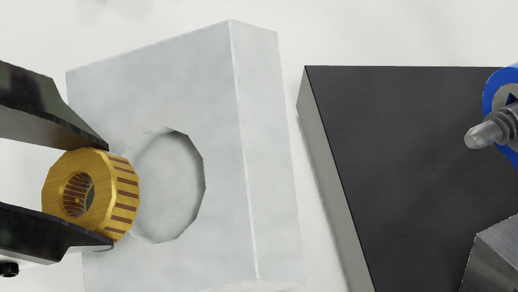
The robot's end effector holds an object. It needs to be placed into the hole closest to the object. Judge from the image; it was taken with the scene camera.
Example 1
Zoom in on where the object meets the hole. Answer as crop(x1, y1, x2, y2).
crop(20, 2, 310, 292)
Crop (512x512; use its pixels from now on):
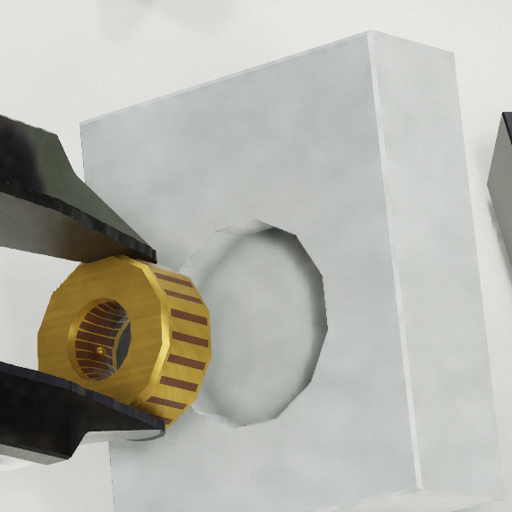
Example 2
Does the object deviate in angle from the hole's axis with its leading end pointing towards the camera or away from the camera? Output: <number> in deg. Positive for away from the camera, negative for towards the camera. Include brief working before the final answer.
Leading end at (147, 352)
10 mm back along its center line: (107, 341)
If it were straight, that would be at (107, 346)
The difference has a component of 1.2 px away from the camera
At about 4.68 px/mm, that's 1.2 / 4.68 = 0.3 mm
Its tail end leans asin(0.3 / 10) = 2° that way, so its leading end points towards the camera
So: -2
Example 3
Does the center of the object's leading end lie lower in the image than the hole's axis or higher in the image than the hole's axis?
Lower
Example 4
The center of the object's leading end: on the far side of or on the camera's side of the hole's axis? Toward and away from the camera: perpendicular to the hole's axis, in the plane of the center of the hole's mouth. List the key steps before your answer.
Leading end at (147, 352), hole at (244, 323)
Gap along the axis ≈ 6.4 mm
Pushed straight in, it lands at (172, 355)
Its miss has a component of 66.2 px away from the camera
Scale that way ≈ 4.71 px/mm
Offset = 66.2 / 4.71 = 14.1 mm
So: Far side
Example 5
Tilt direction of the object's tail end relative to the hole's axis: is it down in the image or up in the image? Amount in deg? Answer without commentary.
Up, 4°
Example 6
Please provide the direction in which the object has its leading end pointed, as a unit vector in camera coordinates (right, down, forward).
[0.59, 0.19, 0.78]
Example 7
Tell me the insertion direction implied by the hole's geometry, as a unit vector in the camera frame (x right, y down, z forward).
[0.58, 0.12, 0.80]
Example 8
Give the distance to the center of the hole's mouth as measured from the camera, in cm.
56.9 cm
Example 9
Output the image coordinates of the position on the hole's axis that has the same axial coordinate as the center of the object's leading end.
(220, 319)
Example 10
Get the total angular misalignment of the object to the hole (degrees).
4°
